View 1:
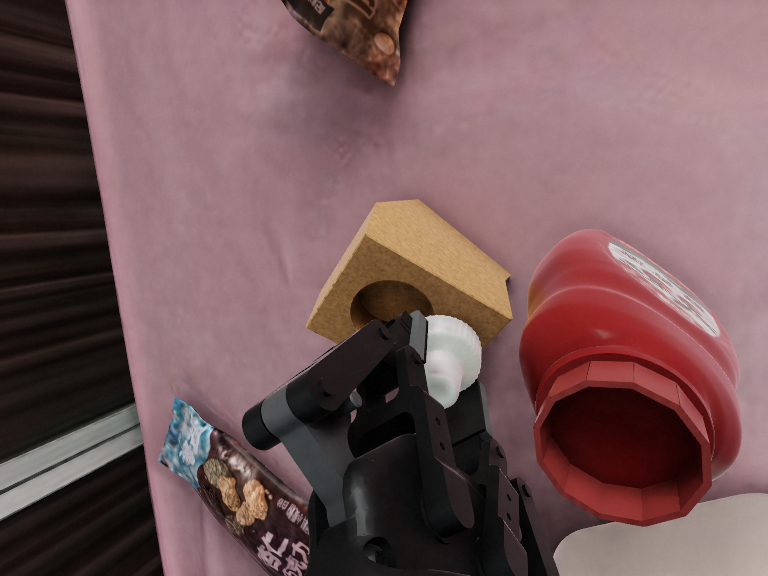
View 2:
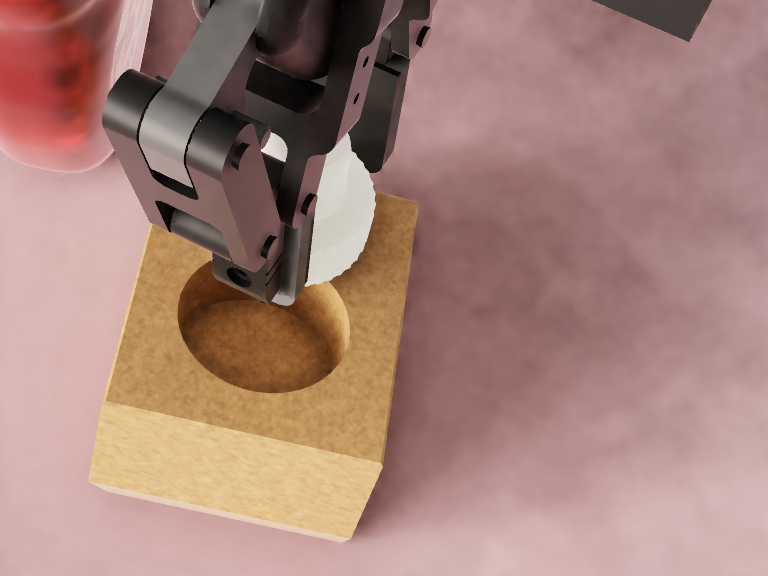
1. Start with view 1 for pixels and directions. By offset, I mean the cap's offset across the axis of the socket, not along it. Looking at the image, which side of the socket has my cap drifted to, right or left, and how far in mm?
Right, 25.5 mm
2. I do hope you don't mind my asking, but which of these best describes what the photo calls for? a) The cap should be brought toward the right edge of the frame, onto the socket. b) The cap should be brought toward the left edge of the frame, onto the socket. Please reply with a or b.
b
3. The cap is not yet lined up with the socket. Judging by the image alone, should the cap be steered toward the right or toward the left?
Toward the left
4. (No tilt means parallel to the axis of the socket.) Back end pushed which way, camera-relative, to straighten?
Away from the camera.
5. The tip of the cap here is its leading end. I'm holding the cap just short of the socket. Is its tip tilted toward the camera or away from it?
Away from the camera.
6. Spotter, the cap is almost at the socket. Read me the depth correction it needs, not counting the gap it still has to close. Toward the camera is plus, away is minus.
+14.9 mm
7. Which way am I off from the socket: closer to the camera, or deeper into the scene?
Deeper into the scene.
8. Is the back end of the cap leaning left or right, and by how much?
Left, 3°
